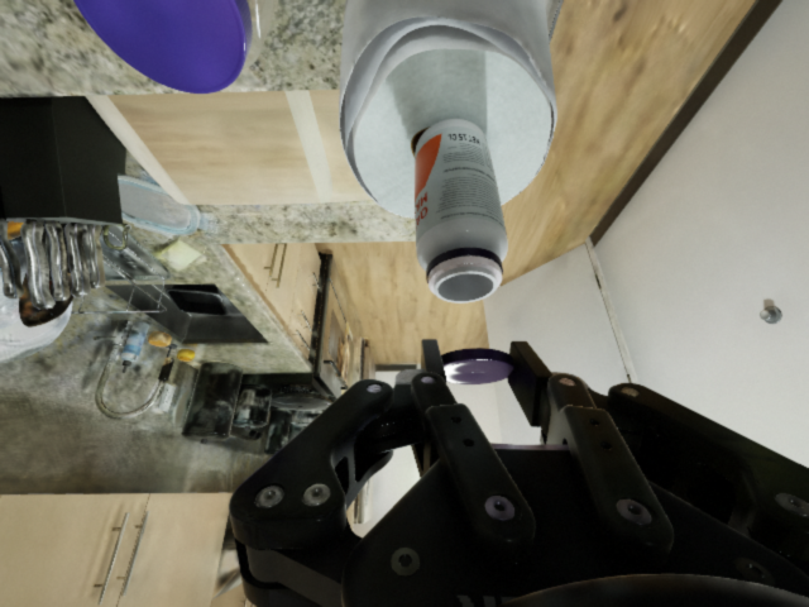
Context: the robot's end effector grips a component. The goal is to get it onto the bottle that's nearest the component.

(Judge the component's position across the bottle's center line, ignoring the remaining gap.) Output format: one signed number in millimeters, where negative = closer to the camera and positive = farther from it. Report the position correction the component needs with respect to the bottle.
-8.1
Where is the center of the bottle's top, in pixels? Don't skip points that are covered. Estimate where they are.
(465,288)
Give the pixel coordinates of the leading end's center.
(473,363)
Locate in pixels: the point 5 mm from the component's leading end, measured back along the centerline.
(473,373)
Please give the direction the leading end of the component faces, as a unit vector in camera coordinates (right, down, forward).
[0.02, -0.87, 0.50]
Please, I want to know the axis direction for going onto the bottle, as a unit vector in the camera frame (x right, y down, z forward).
[-0.01, -0.88, 0.48]
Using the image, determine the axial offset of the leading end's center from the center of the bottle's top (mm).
36.7
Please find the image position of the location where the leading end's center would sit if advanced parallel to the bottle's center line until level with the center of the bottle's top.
(465,296)
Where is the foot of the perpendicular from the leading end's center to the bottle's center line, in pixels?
(472,357)
